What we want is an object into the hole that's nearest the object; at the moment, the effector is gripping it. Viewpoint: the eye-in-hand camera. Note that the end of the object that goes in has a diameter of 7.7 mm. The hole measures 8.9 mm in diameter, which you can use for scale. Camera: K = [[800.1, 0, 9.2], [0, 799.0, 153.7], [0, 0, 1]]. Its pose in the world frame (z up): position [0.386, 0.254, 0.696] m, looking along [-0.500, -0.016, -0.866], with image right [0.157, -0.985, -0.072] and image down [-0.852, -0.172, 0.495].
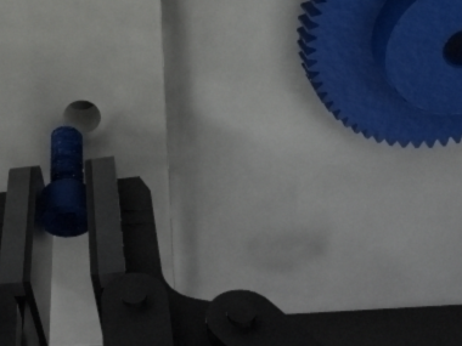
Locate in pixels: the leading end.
[66, 136]
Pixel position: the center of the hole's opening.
[81, 117]
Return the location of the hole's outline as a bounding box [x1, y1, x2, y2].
[63, 101, 100, 133]
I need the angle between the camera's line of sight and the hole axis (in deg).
27
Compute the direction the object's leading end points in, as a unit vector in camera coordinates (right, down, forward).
[0.04, -0.74, 0.67]
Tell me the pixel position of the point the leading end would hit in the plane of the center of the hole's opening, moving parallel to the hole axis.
[66, 131]
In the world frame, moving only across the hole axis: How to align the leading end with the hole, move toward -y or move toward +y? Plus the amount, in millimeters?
2.8 mm -y
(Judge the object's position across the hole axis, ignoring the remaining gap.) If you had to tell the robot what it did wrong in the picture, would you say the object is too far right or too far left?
I'd say it's too far left.
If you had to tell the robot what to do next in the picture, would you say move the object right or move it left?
I'd say move it right.
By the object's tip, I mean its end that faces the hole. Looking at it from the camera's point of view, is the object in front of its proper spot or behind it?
behind
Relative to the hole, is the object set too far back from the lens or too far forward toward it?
Too far back from the lens, 3.9 mm.
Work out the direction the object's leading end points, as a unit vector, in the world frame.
[0.30, 0.07, -0.95]
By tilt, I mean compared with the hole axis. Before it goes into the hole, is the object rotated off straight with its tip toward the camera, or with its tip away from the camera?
It's rotated with its tip toward the camera.
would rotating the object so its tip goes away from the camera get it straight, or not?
yes
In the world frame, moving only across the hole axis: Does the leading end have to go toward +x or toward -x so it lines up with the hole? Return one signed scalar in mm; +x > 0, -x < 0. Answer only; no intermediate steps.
4.6
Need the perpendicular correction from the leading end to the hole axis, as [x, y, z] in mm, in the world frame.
[4.6, -2.8, 0.0]
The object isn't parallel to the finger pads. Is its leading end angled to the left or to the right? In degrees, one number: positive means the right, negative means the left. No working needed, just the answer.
1
